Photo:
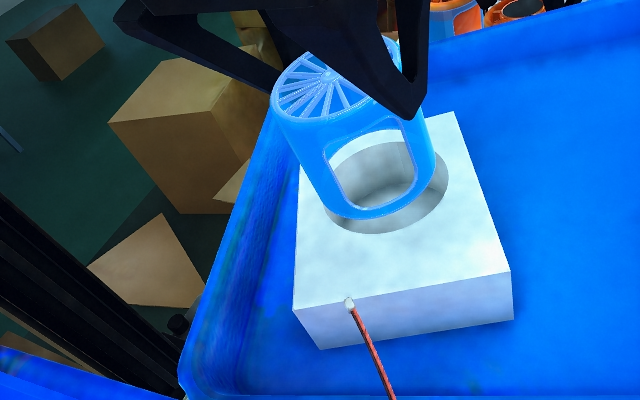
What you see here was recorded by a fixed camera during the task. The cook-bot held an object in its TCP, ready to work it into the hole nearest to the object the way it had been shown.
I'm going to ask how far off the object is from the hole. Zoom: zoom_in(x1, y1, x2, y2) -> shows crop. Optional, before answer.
zoom_in(250, 30, 510, 290)
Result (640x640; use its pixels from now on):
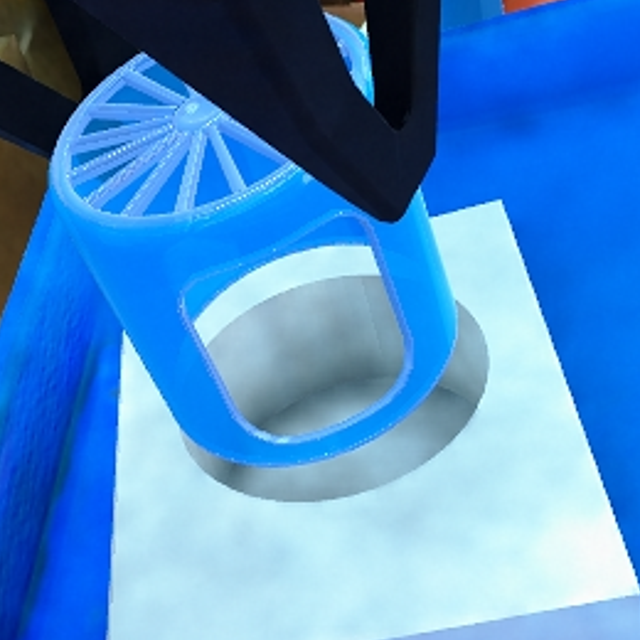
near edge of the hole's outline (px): [364, 492]
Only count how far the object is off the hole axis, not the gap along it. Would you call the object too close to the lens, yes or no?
Yes
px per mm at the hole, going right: 5.2
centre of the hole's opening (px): [327, 378]
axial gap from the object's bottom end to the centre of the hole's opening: 11.9 mm
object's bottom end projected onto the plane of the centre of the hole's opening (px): [320, 390]
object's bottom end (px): [306, 345]
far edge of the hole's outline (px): [296, 286]
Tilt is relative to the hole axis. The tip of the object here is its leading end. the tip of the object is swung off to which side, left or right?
right
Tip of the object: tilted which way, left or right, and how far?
4° to the right
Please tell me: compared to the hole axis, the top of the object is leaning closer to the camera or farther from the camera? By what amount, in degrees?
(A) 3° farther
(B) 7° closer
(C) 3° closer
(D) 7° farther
C
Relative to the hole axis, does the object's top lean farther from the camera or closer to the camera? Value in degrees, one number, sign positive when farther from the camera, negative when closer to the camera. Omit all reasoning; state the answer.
-3
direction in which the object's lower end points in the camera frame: [0.37, 0.62, 0.69]
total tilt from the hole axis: 5°
